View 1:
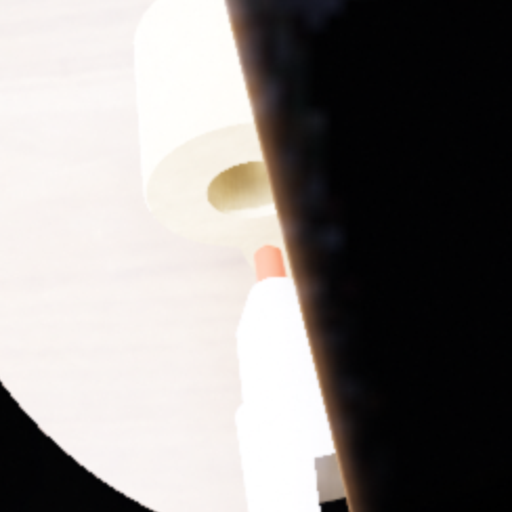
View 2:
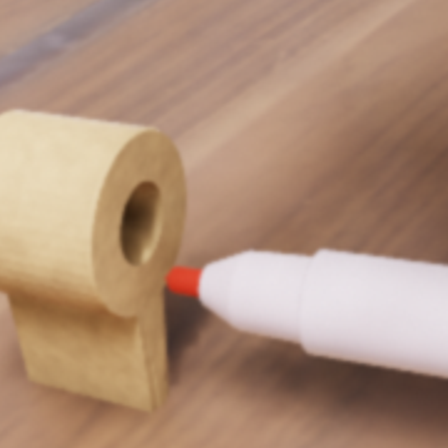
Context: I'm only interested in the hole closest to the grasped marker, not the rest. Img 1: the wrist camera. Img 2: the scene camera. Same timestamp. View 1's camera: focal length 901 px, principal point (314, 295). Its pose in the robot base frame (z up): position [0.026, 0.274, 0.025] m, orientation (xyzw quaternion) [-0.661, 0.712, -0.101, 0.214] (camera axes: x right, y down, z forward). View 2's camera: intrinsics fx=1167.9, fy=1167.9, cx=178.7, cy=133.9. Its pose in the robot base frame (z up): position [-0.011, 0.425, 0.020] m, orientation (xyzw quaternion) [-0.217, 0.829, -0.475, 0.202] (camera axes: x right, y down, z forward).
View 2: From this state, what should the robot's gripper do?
Swing the grasped marker's tail end 2.1 deg down in the image, pivoting on its leading end. Shift the grasped marker 8.2 mm up in the image and 5.1 mm toward the camera. Then guide it straight in.

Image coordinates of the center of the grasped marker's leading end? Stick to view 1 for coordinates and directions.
(265, 242)

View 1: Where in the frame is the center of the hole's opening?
(256, 190)

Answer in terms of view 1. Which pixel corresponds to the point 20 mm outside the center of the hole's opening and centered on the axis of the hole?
(272, 313)

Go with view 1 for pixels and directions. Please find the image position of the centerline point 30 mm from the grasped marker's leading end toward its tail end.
(297, 426)

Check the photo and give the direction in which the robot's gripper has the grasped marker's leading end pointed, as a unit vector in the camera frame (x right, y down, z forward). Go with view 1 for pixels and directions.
[-0.17, -0.86, 0.47]

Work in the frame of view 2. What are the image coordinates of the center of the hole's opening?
(142, 223)

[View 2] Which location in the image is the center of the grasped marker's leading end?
(164, 277)

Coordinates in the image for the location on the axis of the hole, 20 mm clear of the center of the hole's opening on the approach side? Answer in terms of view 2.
(251, 242)

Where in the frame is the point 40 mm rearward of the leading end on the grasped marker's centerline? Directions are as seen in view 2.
(395, 313)

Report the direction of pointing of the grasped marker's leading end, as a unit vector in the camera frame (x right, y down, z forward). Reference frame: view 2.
[-0.89, -0.08, 0.44]

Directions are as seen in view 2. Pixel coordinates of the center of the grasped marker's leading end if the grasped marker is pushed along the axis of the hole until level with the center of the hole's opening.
(147, 274)

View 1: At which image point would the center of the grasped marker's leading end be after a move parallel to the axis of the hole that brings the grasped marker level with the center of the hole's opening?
(263, 224)
